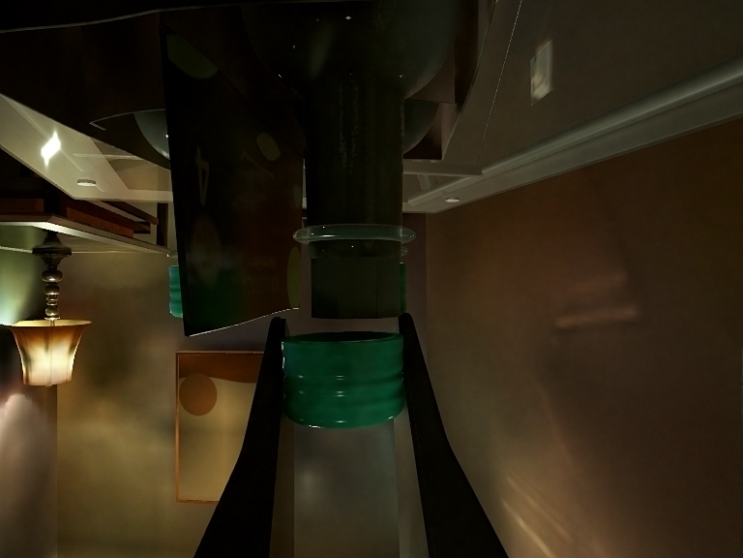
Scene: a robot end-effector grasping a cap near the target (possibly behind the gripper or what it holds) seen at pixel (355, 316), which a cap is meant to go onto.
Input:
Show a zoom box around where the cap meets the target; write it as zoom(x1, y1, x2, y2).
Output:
zoom(230, 250, 430, 450)
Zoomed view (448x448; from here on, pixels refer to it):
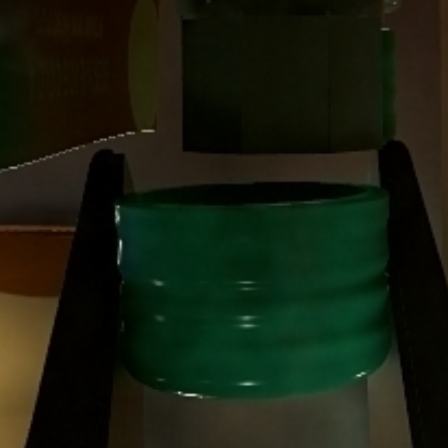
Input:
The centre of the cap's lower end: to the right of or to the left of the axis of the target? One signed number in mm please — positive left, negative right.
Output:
2.8
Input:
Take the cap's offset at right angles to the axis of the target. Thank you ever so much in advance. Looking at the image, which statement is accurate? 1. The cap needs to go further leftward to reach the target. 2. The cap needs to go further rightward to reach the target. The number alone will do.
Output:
2
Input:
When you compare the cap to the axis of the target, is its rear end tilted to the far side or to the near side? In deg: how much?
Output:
0°
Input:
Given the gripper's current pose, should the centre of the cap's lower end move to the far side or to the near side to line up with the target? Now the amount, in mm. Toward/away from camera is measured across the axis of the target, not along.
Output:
Can't tell exactly from this view: probably between 8.0 mm to the near side and 7.0 mm to the far side. I'd look again from closer, or from another side.
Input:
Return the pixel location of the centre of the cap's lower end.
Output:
[252, 192]
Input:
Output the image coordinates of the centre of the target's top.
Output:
[281, 148]
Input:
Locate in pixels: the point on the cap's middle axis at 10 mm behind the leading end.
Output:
[255, 298]
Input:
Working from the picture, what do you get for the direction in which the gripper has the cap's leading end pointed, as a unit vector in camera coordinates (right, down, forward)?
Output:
[-0.03, -1.00, 0.02]
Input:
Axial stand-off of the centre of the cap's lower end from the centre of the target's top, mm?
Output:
3.9 mm
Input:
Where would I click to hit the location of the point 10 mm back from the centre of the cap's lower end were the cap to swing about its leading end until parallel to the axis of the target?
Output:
[253, 298]
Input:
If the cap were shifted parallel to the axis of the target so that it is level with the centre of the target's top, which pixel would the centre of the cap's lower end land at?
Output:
[252, 151]
